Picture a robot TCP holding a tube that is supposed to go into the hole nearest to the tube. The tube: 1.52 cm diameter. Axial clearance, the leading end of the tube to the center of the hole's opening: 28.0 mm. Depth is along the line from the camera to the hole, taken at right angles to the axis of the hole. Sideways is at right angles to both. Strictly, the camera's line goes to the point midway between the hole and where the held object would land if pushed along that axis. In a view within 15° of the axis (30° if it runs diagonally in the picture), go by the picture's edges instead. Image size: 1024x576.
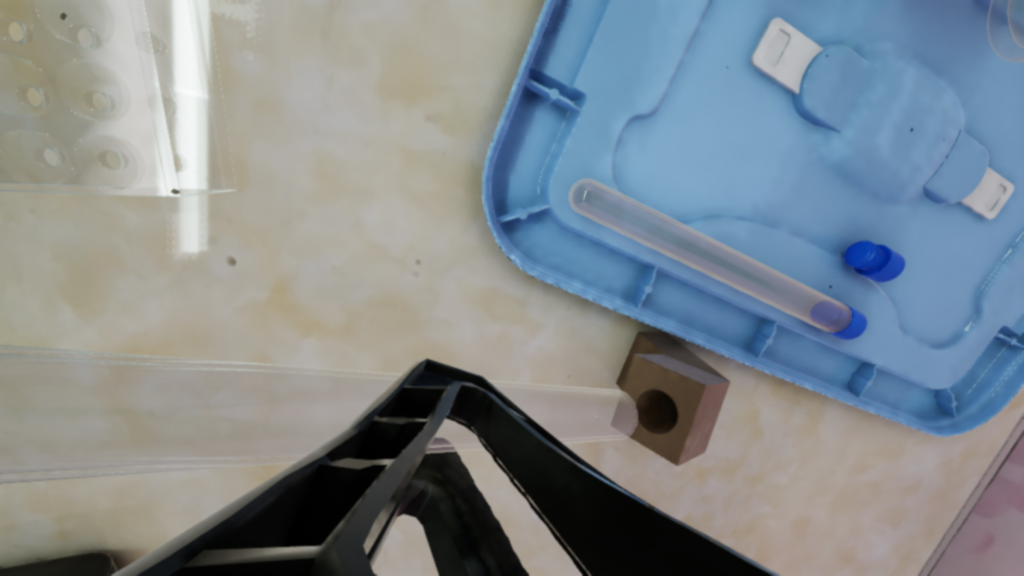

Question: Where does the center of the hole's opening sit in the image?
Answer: (655, 411)
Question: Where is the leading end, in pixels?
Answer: (616, 414)
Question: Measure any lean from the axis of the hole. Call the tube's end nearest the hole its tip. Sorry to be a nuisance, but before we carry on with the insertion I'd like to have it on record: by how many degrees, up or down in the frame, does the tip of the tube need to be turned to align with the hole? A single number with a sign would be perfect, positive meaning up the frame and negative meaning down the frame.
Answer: +5.8°
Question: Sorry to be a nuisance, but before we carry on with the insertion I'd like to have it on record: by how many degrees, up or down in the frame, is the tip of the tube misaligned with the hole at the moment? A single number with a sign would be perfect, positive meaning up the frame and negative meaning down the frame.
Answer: -5.8°
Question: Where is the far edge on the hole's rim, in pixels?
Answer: (636, 415)
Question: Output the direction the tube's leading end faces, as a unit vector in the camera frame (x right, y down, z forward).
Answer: [0.71, 0.22, 0.67]
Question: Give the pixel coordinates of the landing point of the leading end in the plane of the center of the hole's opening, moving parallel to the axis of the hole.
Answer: (653, 406)
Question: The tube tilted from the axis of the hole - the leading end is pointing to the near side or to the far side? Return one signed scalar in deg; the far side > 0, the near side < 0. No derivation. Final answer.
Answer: -0.8
